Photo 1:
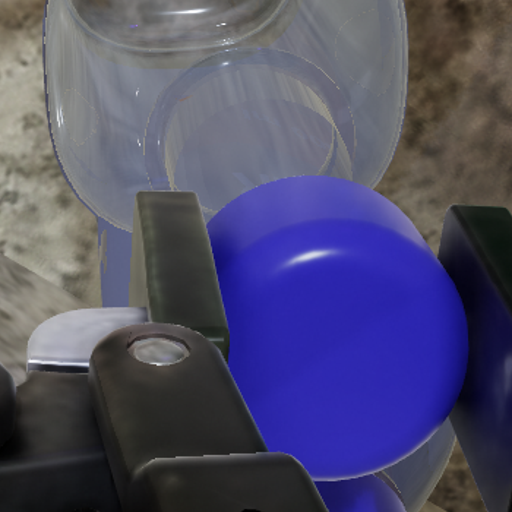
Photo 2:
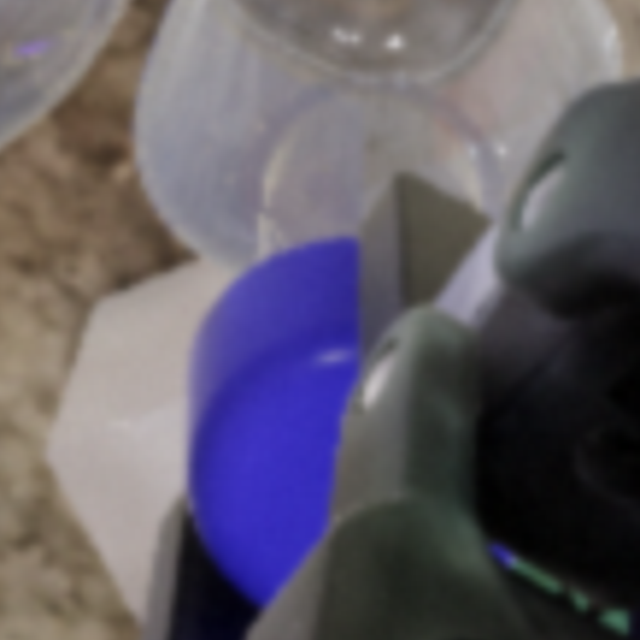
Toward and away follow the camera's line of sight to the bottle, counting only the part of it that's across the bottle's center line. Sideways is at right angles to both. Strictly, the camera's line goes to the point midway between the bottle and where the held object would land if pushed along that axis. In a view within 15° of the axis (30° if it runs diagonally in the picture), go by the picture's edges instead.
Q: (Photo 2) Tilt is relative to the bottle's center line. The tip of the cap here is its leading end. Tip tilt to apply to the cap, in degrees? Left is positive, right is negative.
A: -5°
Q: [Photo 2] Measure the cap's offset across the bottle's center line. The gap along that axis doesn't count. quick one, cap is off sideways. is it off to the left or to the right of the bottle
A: to the left
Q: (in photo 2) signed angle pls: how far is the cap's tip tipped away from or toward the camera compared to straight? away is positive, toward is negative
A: -2°
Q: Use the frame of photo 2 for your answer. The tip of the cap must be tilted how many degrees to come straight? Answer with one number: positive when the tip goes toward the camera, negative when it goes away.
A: -2°
